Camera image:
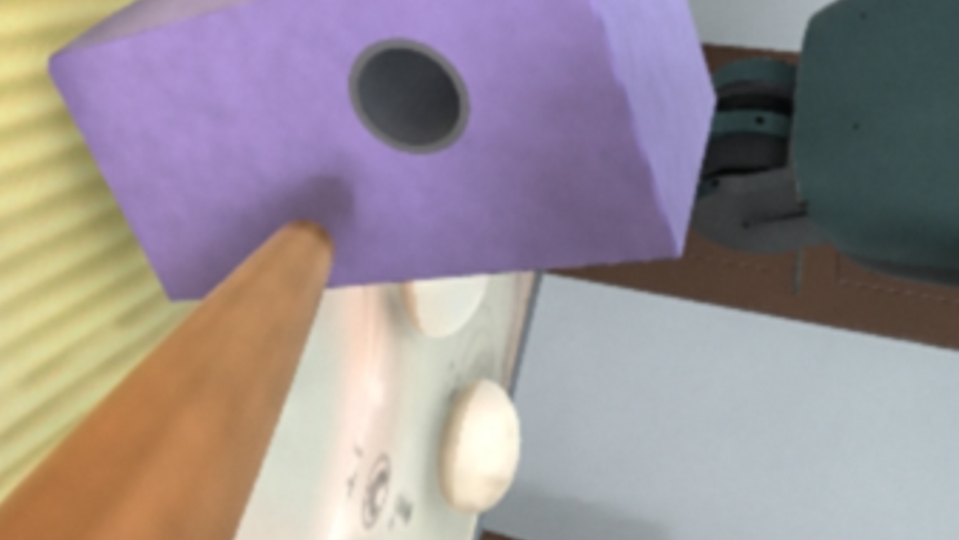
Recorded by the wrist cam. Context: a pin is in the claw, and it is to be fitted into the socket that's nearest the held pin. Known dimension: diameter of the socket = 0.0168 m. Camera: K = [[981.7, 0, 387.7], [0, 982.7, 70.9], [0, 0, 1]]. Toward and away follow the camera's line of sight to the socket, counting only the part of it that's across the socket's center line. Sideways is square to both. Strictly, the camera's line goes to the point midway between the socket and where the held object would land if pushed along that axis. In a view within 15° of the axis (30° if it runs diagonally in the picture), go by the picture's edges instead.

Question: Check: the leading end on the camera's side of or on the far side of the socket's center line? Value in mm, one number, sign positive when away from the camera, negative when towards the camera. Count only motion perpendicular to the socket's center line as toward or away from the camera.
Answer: 7

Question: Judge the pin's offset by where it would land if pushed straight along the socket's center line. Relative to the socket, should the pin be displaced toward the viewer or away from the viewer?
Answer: Toward the viewer

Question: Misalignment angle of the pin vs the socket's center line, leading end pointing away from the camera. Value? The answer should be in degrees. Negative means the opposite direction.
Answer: 7.0

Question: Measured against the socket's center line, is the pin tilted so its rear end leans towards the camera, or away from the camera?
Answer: towards

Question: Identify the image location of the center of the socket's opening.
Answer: (407, 97)

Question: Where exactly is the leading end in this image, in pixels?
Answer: (308, 243)

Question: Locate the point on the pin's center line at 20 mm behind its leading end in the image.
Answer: (247, 338)

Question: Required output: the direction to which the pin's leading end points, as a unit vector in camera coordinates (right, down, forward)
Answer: [0.28, -0.38, 0.88]

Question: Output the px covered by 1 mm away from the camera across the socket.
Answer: 5.3

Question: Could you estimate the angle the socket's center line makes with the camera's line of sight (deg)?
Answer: 35.8

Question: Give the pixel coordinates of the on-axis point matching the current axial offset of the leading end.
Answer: (322, 206)

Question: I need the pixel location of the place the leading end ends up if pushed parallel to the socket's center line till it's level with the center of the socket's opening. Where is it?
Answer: (393, 131)
